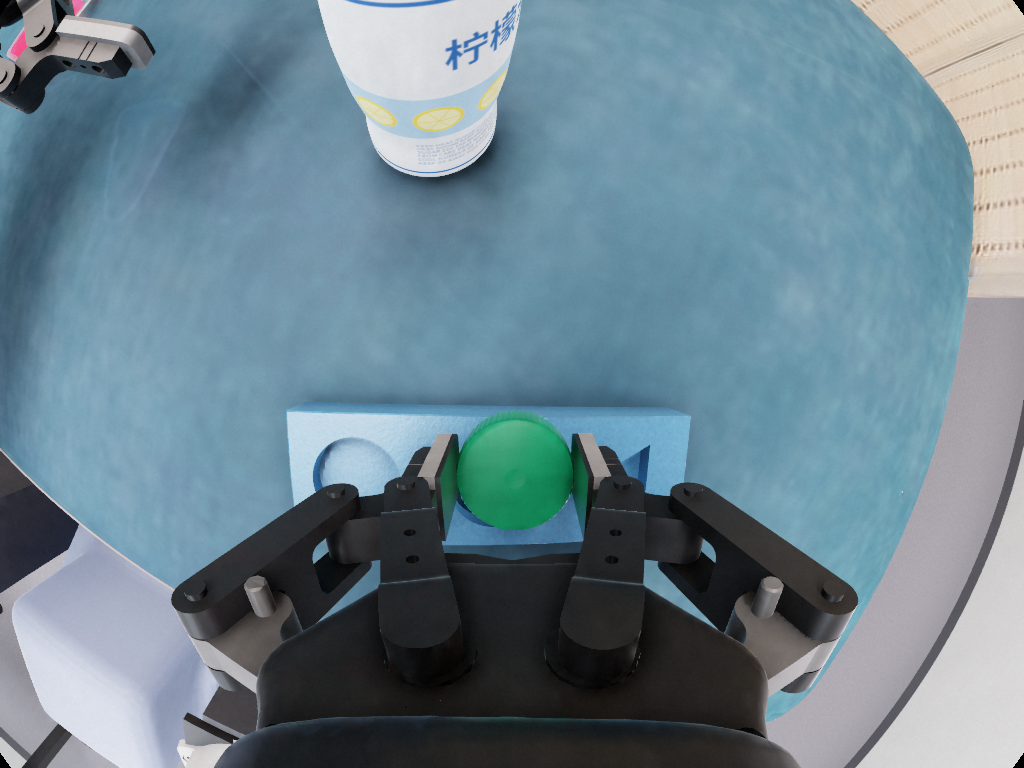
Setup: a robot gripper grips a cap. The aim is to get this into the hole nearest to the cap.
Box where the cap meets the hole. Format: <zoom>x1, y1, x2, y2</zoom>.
<zoom>420, 290, 680, 550</zoom>
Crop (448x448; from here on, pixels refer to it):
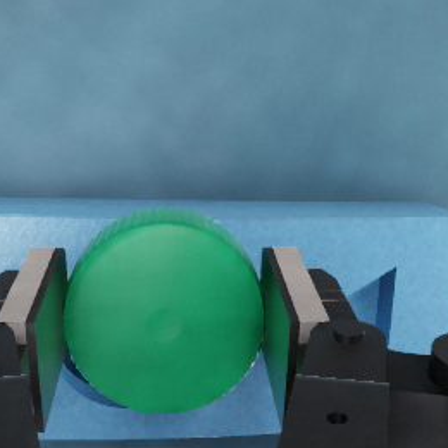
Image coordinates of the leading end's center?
(164,300)
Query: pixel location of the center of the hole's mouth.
(129,336)
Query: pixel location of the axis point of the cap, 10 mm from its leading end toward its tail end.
(164,313)
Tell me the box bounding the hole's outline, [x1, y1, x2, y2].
[49, 258, 208, 408]
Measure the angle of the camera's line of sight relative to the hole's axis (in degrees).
20
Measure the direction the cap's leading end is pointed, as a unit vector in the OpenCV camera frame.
[0.01, -0.09, 1.00]
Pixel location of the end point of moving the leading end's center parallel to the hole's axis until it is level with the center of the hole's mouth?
(148,265)
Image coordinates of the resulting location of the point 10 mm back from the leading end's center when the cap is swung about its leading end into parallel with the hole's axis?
(170,314)
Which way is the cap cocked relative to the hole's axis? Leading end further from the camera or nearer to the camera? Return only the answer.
further
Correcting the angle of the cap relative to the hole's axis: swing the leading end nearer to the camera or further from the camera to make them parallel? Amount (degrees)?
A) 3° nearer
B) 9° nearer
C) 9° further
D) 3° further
A
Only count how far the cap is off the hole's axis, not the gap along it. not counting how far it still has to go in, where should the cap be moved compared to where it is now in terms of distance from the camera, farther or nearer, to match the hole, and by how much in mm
farther, 17 mm
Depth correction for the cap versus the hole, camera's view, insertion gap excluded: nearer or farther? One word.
farther
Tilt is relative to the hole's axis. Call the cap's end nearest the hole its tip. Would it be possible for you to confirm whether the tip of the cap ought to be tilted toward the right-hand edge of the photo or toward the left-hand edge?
It ought to be tilted toward the left-hand edge.
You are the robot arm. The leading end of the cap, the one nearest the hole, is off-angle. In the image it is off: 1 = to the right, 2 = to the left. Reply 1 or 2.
1
